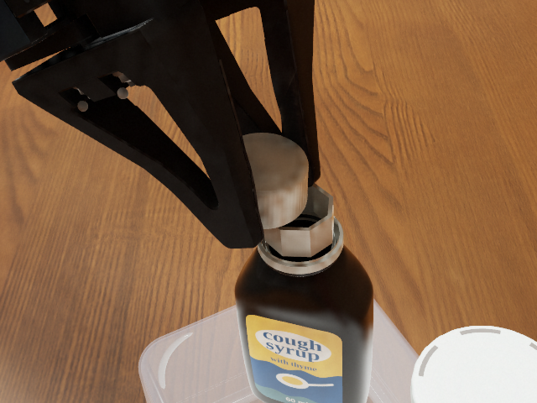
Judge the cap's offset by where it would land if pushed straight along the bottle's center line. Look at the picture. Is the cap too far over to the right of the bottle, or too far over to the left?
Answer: left
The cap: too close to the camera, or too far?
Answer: Too far
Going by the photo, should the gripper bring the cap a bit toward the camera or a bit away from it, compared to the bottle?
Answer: A bit toward the camera, 2.0 mm.
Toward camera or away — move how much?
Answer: 2.0 mm toward the camera.
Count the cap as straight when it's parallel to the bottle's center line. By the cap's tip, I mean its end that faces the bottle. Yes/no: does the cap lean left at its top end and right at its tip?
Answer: no
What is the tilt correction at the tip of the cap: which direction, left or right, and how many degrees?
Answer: Right, 5°
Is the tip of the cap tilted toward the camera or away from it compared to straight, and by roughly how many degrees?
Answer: Away from the camera, 3°
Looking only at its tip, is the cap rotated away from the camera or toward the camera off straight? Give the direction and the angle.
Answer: Away from the camera, 3°
